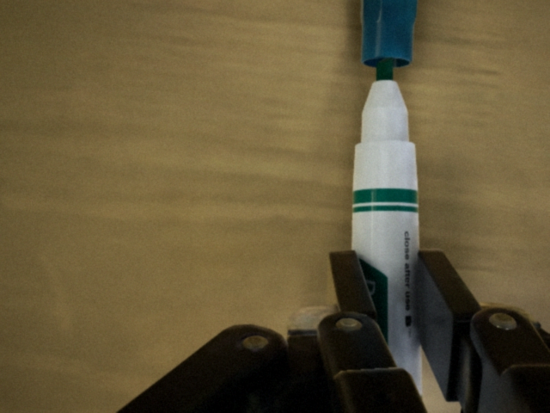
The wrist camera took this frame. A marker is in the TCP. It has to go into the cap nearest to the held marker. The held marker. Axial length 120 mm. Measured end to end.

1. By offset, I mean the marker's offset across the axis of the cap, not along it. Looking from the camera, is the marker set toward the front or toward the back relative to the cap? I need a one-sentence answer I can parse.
It is set toward the front.

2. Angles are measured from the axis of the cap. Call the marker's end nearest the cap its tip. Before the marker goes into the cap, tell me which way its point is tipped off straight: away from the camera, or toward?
Away

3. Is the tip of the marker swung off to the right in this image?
No.

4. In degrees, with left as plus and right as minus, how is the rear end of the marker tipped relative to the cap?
-2°
